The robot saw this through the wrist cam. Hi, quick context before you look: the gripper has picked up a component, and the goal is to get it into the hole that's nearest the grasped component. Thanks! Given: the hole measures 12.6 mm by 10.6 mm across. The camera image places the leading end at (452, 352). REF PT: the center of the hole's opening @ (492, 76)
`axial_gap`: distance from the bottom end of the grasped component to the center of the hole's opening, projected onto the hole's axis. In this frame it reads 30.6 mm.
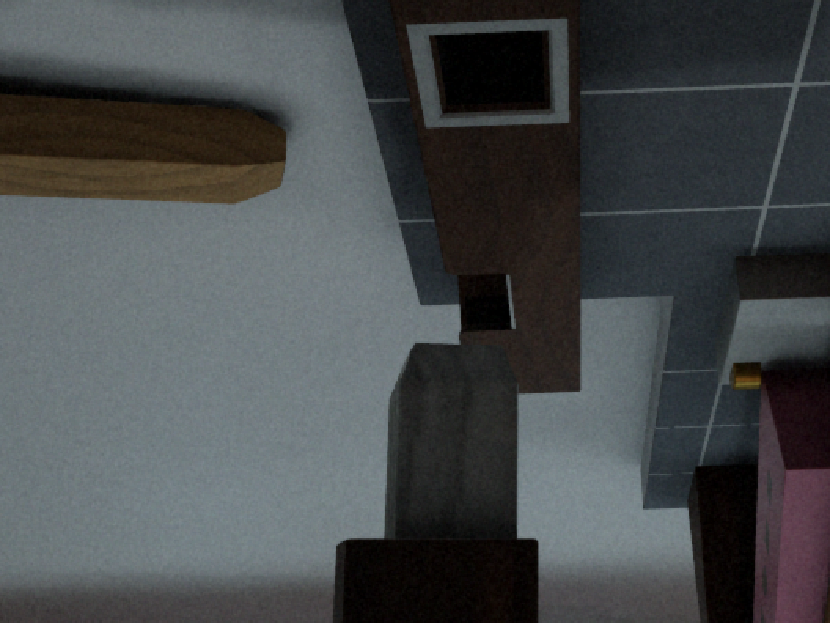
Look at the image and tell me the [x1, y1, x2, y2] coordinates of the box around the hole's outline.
[430, 33, 549, 115]

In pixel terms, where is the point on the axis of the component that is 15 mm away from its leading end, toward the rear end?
(448, 528)

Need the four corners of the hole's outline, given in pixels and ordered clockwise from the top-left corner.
(430, 38), (546, 33), (549, 111), (443, 115)

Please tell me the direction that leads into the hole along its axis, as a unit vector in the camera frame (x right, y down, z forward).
[-0.04, -0.85, 0.53]

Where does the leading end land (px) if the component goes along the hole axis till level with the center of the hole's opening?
(454, 74)

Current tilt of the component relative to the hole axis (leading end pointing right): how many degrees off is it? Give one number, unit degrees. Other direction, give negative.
1

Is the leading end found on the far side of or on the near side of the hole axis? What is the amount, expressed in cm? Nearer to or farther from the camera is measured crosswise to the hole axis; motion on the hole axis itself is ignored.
0.03 cm to the near side

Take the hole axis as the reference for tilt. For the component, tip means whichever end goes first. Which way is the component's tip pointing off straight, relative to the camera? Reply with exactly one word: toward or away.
toward

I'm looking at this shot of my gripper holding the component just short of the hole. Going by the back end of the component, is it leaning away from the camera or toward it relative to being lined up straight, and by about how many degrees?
Away from the camera, 14°

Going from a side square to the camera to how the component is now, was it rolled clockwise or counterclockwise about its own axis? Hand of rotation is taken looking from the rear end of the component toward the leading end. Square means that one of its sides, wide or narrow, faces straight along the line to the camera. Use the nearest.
clockwise

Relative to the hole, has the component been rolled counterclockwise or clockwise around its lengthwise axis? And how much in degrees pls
12° clockwise

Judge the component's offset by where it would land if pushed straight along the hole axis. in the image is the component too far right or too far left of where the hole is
too far left
